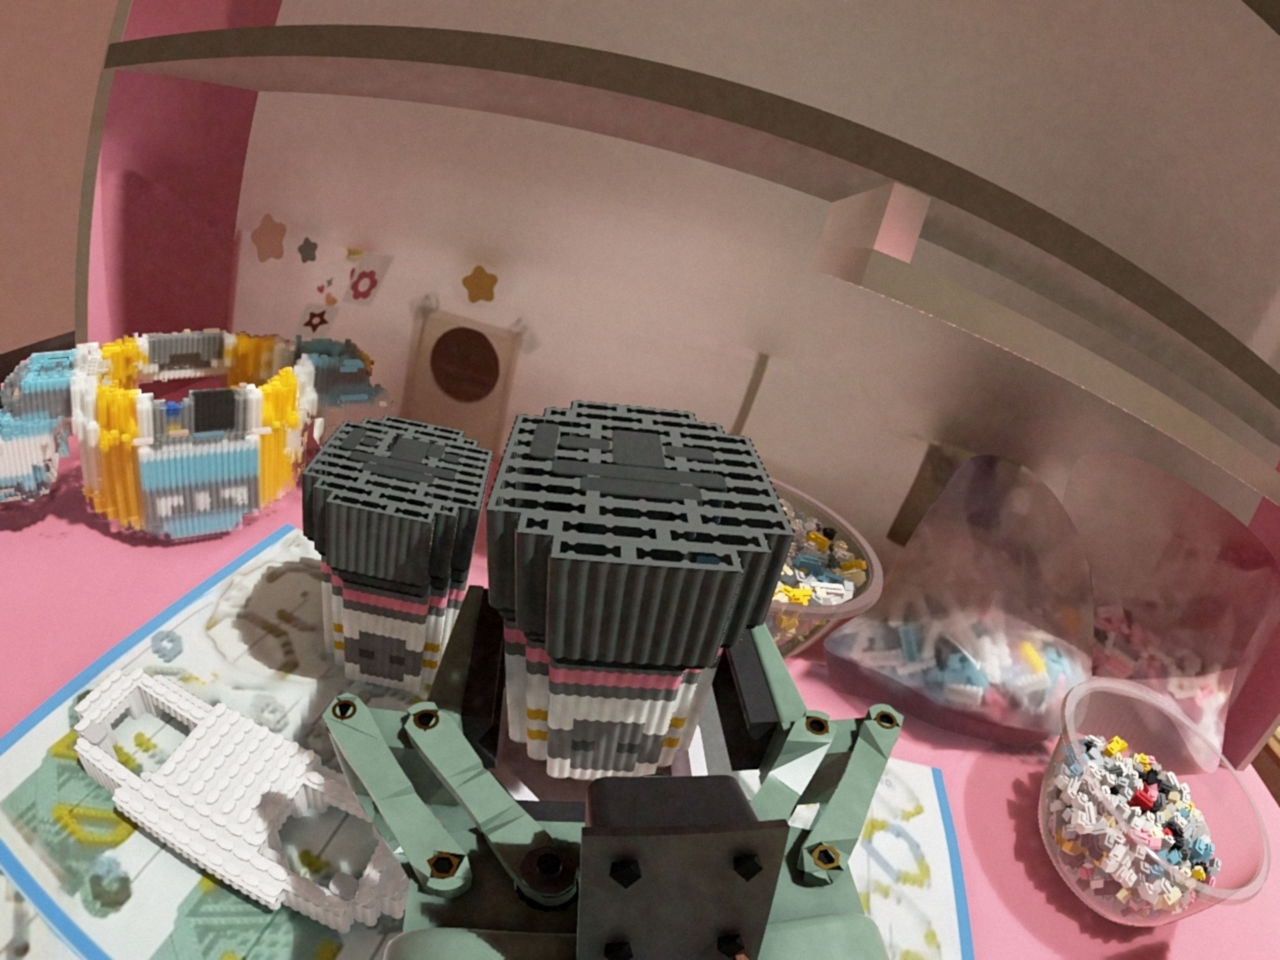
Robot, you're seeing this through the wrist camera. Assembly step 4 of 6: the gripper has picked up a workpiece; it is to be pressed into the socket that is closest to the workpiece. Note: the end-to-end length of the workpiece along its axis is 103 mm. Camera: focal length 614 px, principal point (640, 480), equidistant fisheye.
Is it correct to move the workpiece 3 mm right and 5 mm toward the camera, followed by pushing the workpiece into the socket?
Not yet. Tilt the workpiece's top 8 degrees right and 5 degrees away from the camera, pivoting on its leading end. Then make that move, and push it straight in.
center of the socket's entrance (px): (599, 745)
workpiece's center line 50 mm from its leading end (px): (614, 612)
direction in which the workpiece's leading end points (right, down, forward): [-0.13, 0.88, 0.47]
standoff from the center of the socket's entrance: 7 mm
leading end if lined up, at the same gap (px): (604, 733)
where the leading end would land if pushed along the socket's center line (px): (595, 732)
